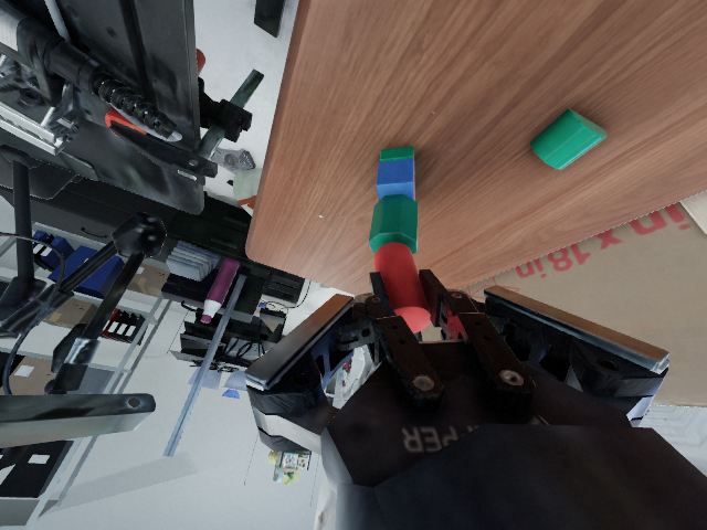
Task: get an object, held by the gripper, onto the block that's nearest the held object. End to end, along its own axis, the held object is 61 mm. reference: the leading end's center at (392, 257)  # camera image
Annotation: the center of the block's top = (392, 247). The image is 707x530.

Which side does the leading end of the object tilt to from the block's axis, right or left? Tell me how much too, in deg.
11° left
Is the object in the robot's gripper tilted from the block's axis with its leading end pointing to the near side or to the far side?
far side
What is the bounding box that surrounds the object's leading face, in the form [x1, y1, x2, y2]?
[373, 241, 411, 270]
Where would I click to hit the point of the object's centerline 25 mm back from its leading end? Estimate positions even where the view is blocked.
(397, 279)
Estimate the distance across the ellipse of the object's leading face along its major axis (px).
38
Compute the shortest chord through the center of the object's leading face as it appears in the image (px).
28
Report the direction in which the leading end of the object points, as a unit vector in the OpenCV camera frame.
[-0.03, -0.67, 0.74]
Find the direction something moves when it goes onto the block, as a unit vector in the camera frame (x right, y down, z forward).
[0.14, -0.85, 0.50]
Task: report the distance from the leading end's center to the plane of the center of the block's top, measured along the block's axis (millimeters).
9.1
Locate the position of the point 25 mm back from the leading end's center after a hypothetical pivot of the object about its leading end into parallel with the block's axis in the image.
(390, 285)
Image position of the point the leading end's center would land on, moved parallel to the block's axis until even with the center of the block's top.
(393, 247)
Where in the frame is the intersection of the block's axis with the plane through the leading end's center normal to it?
(392, 257)
